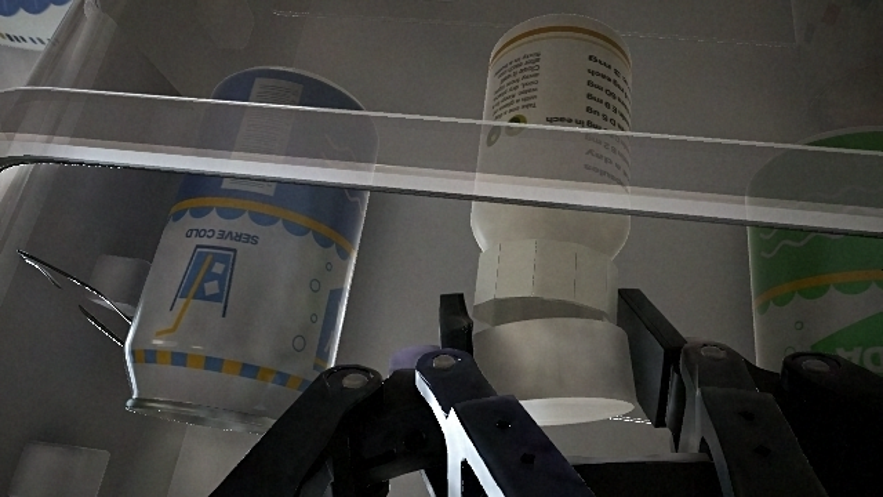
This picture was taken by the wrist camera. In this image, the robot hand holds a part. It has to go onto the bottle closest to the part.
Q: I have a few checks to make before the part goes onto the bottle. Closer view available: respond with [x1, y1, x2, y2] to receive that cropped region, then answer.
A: [380, 190, 650, 460]
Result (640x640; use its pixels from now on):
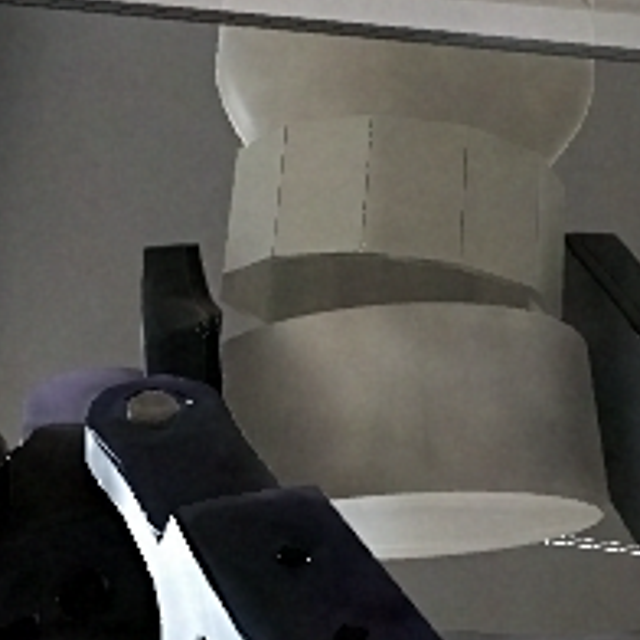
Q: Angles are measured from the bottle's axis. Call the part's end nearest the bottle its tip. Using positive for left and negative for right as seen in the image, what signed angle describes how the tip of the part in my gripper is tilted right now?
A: 10°
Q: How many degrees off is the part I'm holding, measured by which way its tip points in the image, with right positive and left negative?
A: -10°
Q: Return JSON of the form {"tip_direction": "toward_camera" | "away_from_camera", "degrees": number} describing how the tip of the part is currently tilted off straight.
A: {"tip_direction": "away_from_camera", "degrees": 2}
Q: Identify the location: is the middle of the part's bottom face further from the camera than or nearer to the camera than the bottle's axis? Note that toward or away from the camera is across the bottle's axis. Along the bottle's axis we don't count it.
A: Further
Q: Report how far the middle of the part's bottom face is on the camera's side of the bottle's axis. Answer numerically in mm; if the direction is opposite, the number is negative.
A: -5.4
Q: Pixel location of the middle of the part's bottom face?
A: (386, 363)
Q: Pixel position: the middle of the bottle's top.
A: (384, 309)
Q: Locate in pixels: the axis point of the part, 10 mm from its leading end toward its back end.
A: (395, 451)
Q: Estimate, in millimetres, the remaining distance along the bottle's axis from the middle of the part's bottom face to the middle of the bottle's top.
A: 4.8 mm
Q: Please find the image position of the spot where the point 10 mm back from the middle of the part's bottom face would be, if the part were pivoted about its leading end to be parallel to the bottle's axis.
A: (379, 451)
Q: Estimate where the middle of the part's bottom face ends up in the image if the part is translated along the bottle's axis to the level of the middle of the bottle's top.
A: (389, 323)
